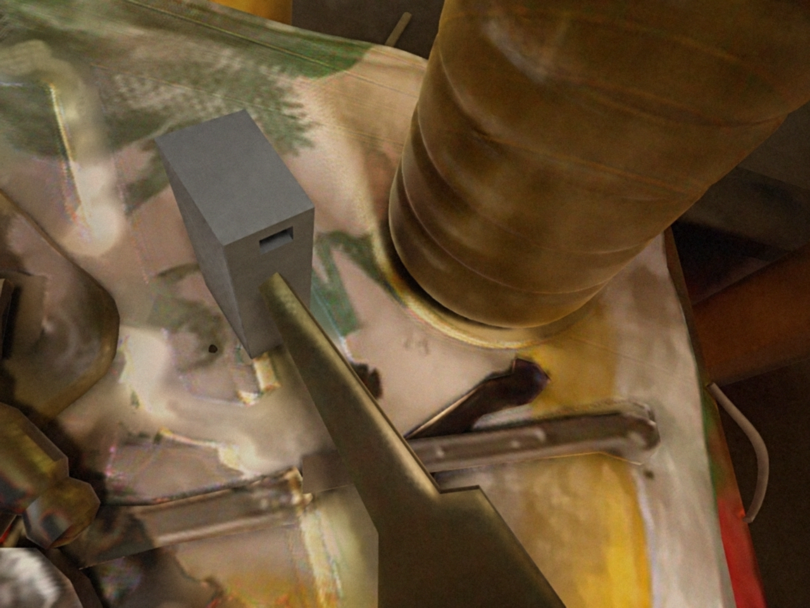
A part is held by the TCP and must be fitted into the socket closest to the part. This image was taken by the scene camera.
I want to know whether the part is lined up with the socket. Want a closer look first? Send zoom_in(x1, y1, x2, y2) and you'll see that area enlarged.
zoom_in(80, 190, 360, 470)
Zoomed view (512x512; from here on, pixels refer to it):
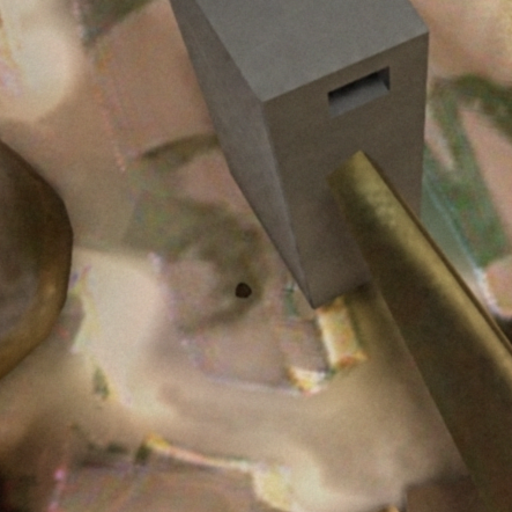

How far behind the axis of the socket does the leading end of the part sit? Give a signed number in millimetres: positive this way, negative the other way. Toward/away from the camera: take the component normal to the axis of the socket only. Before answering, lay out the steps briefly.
Leading end at (350, 168), socket at (359, 92)
Gap along the axis ≈ 11.4 mm
Pushed straight in, it lands at (298, 88)
Its miss has a component of 35.2 px toward the viewer
Scale that way ≈ 4.61 px/mm
Offset = 35.2 / 4.61 = 7.6 mm
Answer: -7.6

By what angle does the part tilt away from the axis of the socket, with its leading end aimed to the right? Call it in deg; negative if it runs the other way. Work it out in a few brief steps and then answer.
Leading end at (350, 168)
20 mm back along its center line: (445, 323)
If it were straight, that would be at (449, 320)
The difference has a component of 5.5 px to the left
At about 10.14 px/mm, that's 5.5 / 10.14 = 0.5 mm
Its rear end leans asin(0.5 / 20) = 1° that way, so its leading end points to the right
Answer: 1

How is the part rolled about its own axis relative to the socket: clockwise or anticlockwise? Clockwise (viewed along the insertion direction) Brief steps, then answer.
Across its leading end, its midline runs from (331, 181) to (369, 154)
Matched to the socket, that would run from (329, 177) to (371, 158)
So it's rolled about 24° anticlockwise
Answer: Anticlockwise

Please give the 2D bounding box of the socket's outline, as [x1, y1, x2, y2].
[327, 65, 389, 118]

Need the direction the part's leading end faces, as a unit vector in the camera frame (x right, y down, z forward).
[-0.55, -0.79, 0.26]

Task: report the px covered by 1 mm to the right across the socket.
8.5
